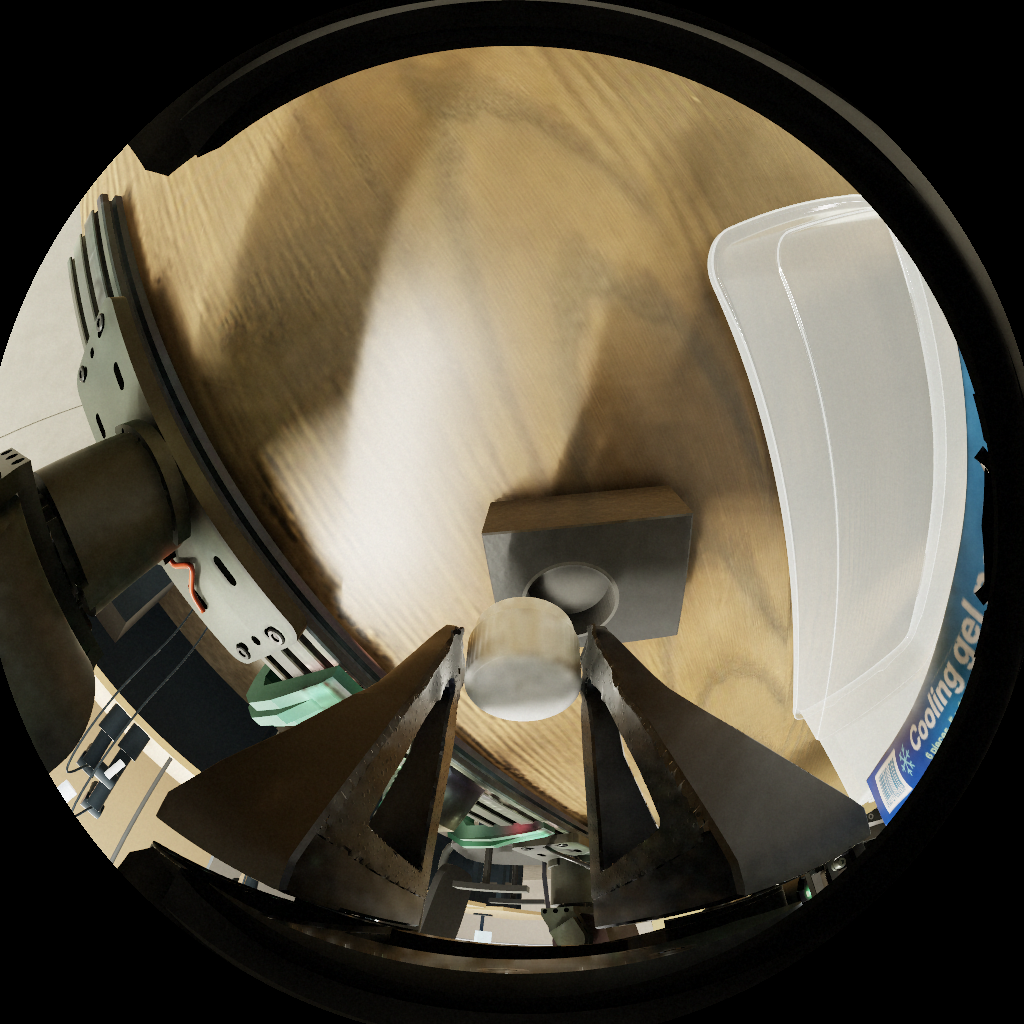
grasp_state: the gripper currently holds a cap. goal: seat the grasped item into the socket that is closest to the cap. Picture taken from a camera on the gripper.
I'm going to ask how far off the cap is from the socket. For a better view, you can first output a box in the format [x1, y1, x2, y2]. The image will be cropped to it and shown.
[330, 450, 640, 760]
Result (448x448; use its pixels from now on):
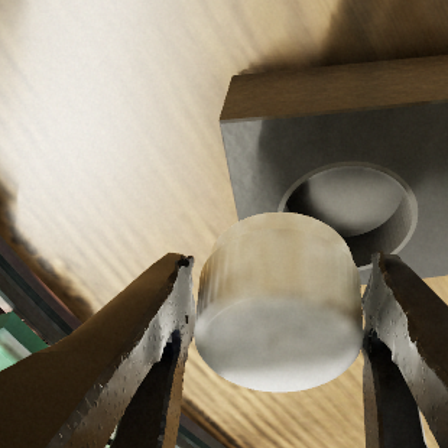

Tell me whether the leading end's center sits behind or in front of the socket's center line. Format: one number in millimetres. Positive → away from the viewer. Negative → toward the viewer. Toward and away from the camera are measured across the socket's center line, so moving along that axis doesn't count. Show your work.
Leading end at (280, 268), socket at (347, 221)
Gap along the axis ≈ 21.6 mm
Pushed straight in, it lands at (283, 204)
Its miss has a component of 19.2 px toward the viewer
Scale that way ≈ 3.34 px/mm
Offset = 19.2 / 3.34 = 5.7 mm
So: -5.7

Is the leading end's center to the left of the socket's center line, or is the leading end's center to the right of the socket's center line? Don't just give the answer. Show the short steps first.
Leading end at (280, 268), socket at (347, 221)
Gap along the axis ≈ 21.6 mm
Pushed straight in, it lands at (283, 204)
Its miss has a component of 63.6 px to the left
Scale that way ≈ 4.24 px/mm
Offset = 63.6 / 4.24 = 15.0 mm
So: Left
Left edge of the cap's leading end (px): (209, 269)
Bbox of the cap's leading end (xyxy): [208, 211, 352, 315]
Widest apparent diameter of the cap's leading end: 144 px
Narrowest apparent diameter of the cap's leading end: 104 px
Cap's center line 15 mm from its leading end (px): (279, 323)
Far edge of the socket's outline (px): (347, 268)
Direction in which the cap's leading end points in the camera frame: [0.04, -0.39, 0.92]
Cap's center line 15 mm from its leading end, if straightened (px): (277, 324)
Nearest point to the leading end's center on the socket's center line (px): (354, 285)
